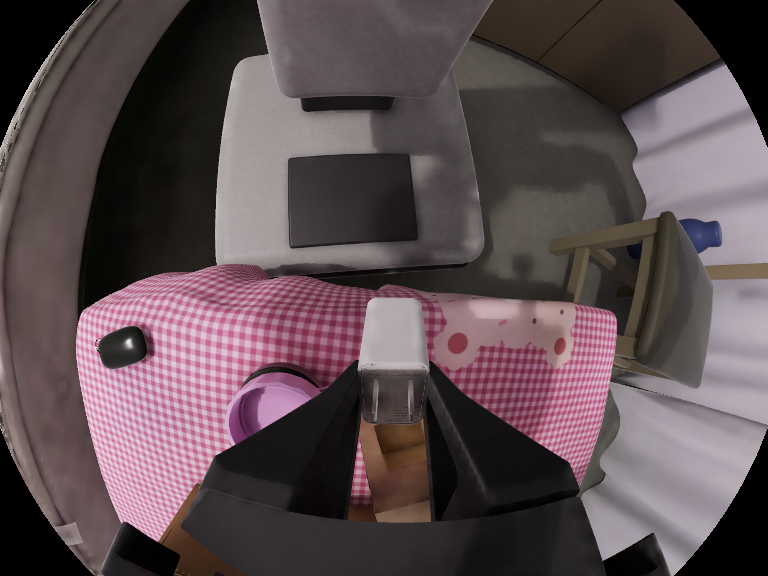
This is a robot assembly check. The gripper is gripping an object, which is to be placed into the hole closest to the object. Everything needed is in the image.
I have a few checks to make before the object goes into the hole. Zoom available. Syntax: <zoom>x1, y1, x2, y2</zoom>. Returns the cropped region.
<zoom>270, 260, 530, 520</zoom>
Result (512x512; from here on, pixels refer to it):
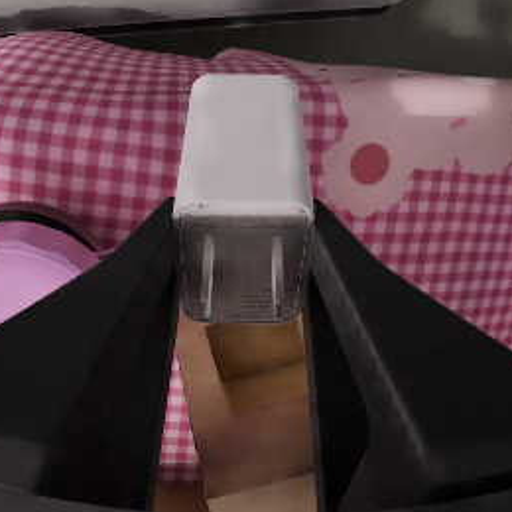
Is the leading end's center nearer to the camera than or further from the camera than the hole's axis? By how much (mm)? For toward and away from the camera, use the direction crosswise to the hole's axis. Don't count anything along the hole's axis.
0.7 mm further
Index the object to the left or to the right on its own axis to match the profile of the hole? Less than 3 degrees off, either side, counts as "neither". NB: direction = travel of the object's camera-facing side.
right
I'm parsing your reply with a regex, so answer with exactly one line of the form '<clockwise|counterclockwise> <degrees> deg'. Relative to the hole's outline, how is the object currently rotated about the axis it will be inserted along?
clockwise 15 deg
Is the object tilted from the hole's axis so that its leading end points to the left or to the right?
left
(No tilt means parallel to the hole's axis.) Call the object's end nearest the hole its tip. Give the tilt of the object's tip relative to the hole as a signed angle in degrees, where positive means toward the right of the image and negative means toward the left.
-8°
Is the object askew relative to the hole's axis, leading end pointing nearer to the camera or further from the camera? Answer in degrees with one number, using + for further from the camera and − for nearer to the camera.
+29
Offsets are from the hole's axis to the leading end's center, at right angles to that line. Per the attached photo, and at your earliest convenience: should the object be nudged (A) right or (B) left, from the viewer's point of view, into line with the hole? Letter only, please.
A
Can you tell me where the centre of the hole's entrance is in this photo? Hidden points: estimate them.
[267, 351]
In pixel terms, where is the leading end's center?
[241, 252]
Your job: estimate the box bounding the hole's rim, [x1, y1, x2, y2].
[203, 302, 349, 414]
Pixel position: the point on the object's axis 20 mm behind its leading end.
[243, 197]
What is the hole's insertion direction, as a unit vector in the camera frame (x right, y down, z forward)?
[0.18, 0.98, 0.03]
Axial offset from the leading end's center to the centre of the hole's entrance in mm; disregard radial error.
30.5 mm
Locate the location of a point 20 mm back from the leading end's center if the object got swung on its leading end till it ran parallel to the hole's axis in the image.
[227, 178]
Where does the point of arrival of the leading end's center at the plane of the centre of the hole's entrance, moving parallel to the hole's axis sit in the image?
[261, 351]
